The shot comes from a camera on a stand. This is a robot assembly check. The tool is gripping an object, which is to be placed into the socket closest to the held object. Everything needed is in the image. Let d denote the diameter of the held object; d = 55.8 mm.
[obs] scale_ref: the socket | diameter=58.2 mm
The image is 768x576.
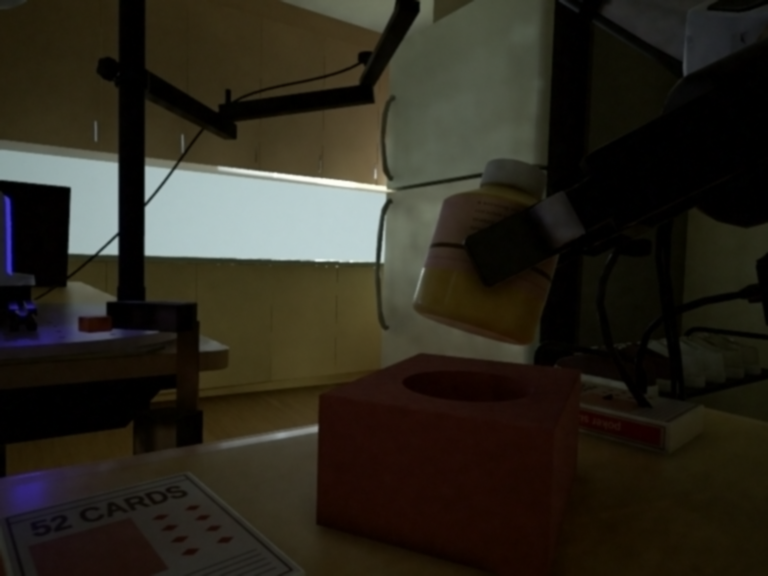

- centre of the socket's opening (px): [466, 384]
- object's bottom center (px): [469, 329]
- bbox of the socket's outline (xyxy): [402, 370, 533, 402]
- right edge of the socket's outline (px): [534, 388]
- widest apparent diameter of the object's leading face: 122 px
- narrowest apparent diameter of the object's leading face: 9 px
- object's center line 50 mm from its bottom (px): [501, 222]
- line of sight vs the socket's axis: 77 degrees
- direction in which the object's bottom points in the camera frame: [-0.30, 0.95, -0.10]
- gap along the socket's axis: 25.2 mm
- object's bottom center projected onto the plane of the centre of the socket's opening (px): [467, 386]
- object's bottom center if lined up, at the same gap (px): [468, 328]
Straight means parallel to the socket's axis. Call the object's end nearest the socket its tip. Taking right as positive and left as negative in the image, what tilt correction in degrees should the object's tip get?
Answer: 14°
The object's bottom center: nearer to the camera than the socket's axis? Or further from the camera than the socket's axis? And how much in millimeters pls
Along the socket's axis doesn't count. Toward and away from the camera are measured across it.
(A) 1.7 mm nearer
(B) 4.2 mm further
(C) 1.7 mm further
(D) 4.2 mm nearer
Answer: D
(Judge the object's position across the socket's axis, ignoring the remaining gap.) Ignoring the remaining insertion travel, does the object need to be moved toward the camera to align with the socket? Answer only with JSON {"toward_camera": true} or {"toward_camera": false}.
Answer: {"toward_camera": false}
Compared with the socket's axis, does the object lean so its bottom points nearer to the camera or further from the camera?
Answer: nearer
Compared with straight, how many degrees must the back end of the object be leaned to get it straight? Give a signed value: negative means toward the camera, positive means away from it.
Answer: -11°
